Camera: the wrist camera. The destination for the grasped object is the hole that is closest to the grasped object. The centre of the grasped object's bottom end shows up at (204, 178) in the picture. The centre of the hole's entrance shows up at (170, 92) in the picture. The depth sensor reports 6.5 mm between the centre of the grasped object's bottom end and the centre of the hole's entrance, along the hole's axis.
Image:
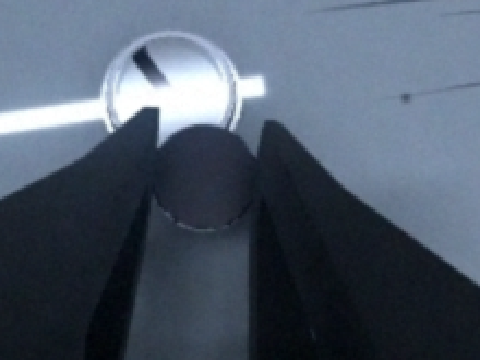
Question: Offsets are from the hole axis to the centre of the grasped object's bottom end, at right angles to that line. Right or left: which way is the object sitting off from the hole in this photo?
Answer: right

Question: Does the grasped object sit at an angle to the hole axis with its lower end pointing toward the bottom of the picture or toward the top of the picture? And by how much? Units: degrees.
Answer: Hard to tell from this view: somewhere between 4° up and 27° down. I'd look again from closer, or from another side.

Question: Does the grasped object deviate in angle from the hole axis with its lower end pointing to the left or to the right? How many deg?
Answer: Unclear from this view: probably between 5° left and 26° right. I'd look again from closer, or from another side.

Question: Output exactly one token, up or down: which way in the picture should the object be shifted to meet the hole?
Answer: up

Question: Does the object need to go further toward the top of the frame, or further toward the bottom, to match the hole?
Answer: Further toward the top

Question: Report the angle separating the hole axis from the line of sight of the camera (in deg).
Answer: 10°

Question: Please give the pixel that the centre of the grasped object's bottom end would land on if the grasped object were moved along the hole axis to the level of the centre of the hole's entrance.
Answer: (203, 180)
